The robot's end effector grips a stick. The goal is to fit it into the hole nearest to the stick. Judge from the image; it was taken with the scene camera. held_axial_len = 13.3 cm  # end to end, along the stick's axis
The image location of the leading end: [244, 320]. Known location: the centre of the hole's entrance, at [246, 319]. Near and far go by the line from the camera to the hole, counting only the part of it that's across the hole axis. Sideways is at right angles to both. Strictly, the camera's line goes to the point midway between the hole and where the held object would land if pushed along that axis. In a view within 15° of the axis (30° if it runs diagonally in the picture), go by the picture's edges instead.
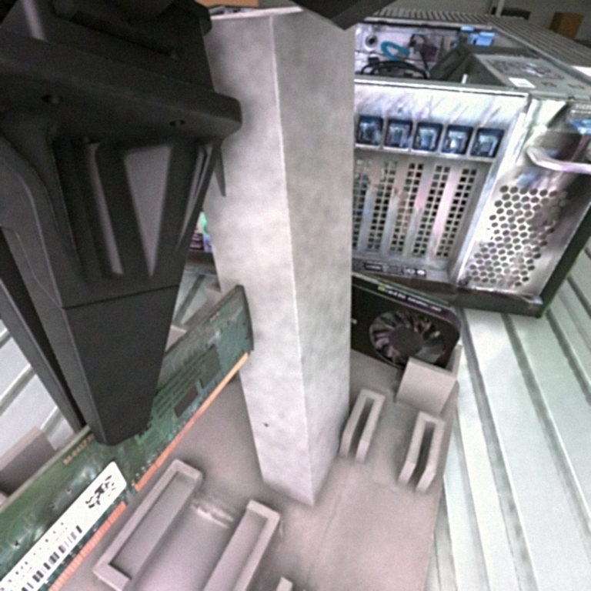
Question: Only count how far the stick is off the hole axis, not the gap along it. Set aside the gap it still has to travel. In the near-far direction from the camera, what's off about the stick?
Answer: It's too near the camera.
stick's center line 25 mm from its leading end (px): [201, 367]
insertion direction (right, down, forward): [0.43, -0.56, 0.71]
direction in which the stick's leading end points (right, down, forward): [0.45, -0.54, 0.71]
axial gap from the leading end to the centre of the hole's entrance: 2.5 mm
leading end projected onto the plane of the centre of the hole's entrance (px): [248, 316]
